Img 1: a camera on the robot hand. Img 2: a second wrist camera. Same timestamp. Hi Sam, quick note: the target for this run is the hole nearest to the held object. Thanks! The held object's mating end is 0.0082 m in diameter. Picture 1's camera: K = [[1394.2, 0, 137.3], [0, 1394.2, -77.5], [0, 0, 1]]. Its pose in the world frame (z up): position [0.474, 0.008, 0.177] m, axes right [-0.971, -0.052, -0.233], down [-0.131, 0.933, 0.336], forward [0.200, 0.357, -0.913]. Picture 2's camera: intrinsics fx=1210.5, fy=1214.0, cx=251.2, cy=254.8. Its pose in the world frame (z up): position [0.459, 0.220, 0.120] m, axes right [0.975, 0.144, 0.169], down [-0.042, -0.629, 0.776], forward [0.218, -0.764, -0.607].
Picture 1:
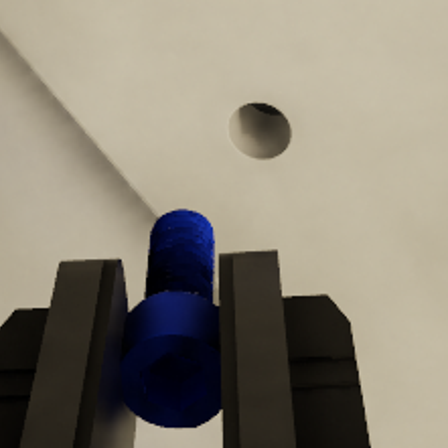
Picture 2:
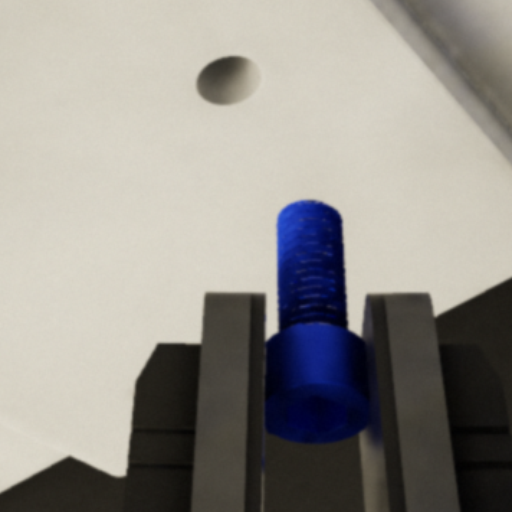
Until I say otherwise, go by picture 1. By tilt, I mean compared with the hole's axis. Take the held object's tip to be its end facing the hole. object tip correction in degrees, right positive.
10
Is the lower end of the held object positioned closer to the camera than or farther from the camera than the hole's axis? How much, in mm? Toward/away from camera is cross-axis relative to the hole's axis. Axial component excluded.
farther, 2.9 mm
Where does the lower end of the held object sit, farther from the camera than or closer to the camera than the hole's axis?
farther
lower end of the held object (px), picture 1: [182, 236]
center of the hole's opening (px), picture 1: [259, 131]
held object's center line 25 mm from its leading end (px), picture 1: [175, 362]
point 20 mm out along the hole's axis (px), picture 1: [235, 203]
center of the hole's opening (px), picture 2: [229, 81]
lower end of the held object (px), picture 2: [309, 219]
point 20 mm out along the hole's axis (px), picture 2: [254, 189]
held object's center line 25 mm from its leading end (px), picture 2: [315, 389]
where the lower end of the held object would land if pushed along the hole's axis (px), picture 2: [270, 71]
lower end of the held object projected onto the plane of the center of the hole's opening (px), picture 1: [220, 136]
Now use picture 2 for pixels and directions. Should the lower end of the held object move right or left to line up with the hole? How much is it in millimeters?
left, 5.9 mm
